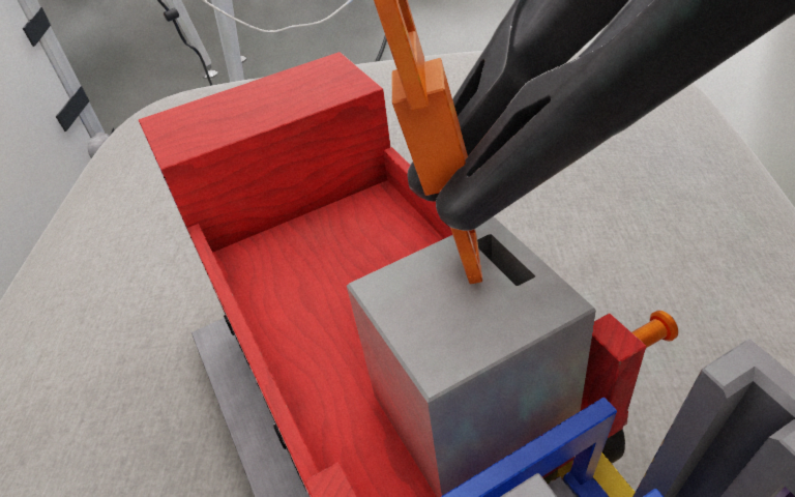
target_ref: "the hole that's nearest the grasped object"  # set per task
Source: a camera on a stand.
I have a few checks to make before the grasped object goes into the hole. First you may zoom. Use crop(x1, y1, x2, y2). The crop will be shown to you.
crop(340, 20, 670, 350)
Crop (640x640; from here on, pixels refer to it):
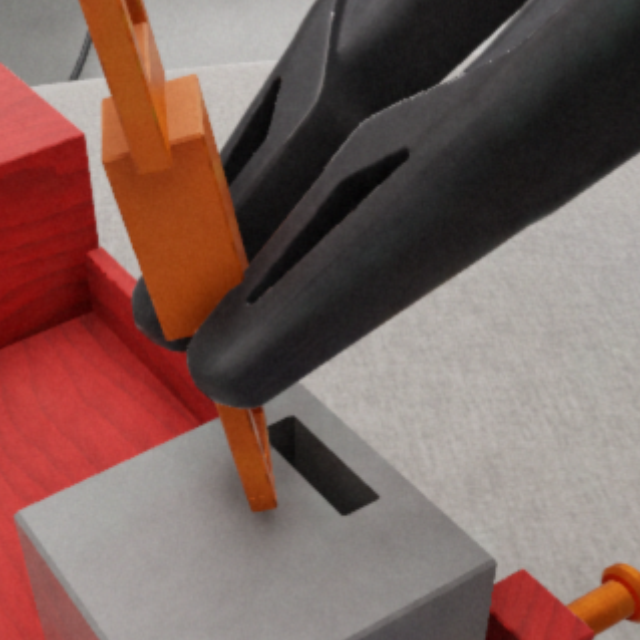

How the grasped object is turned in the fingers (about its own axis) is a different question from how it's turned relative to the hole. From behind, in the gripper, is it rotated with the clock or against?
with

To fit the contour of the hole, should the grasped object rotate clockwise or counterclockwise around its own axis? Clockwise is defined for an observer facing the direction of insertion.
Counterclockwise

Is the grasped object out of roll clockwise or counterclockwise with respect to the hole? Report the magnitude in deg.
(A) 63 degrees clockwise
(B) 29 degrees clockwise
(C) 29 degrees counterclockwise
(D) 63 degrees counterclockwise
B

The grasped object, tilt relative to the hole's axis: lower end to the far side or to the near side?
Far side

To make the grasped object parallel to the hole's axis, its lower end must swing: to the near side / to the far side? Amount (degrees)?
Near side, 5 degrees

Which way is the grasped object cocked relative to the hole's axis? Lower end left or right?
Right

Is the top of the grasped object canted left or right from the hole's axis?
Left

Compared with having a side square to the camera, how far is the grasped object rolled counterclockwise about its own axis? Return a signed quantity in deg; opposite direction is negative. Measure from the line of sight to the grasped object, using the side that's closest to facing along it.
-8

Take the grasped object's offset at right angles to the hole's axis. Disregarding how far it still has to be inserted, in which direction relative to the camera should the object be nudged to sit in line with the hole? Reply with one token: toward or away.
away

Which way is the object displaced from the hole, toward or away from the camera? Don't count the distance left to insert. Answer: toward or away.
toward
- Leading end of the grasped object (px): (258, 461)
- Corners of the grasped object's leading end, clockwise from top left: (240, 417), (265, 412), (278, 509), (252, 514)
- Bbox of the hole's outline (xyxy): [257, 414, 381, 517]
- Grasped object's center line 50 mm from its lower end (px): (141, 90)
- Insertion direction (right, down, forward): [0.12, 0.72, 0.68]
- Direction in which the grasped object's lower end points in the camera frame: [0.29, 0.65, 0.71]
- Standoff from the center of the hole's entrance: 1.7 mm
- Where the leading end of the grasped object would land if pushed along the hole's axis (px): (259, 472)
